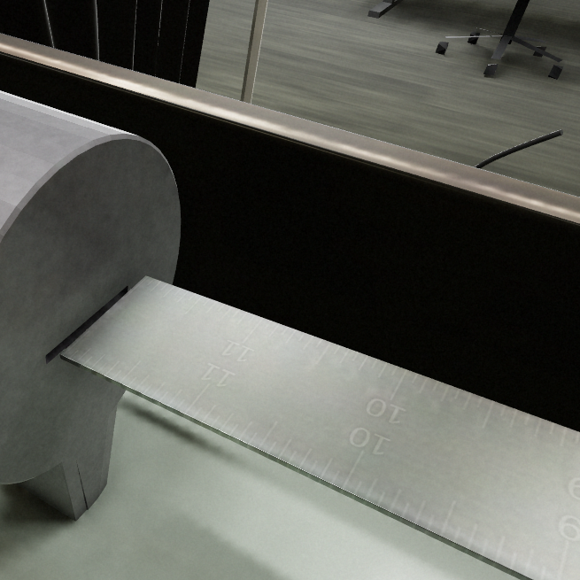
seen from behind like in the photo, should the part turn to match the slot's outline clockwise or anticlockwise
clockwise

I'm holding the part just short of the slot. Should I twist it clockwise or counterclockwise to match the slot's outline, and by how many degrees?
Clockwise, 6 degrees.

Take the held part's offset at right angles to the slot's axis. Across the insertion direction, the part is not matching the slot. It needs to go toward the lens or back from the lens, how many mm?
Back from the lens, 6 mm.

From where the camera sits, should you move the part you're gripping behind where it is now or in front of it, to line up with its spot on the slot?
Behind

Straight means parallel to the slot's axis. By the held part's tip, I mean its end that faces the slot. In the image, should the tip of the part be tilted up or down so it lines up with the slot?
up

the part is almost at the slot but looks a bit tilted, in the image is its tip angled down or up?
its tip is angled down.

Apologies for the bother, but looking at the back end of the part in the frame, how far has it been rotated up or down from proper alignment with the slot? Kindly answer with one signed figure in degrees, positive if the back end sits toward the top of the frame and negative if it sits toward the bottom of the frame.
+2°

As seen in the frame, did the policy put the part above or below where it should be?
Above

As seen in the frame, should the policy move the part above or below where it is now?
Below

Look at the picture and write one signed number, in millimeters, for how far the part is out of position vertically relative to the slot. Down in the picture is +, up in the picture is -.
-3 mm

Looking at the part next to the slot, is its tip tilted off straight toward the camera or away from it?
Its tip is tilted off away from the camera.

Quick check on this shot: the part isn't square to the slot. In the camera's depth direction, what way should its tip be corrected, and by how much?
Toward the camera, 7°

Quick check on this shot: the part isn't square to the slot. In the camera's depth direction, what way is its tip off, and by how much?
Away from the camera, 7°
